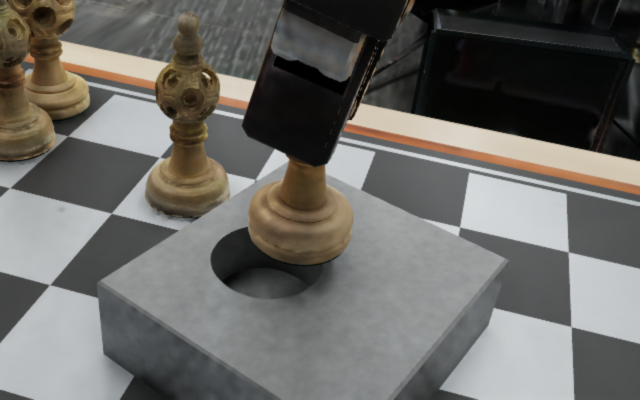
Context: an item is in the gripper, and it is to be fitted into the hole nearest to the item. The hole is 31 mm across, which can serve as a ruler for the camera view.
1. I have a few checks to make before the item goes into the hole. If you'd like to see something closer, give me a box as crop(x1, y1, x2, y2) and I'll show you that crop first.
crop(150, 80, 470, 400)
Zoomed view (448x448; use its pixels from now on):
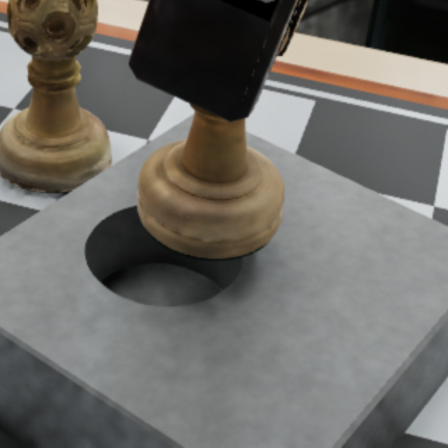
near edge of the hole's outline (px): x=157, y=306
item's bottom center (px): x=208, y=215
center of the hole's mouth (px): x=163, y=251
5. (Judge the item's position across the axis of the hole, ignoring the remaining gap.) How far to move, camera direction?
2 mm toward the camera.
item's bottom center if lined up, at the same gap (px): x=166, y=219
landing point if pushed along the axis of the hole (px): x=205, y=247
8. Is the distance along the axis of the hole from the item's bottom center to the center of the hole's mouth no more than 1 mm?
no
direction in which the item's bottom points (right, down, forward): [-0.11, 0.82, 0.56]
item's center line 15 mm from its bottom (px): x=216, y=151
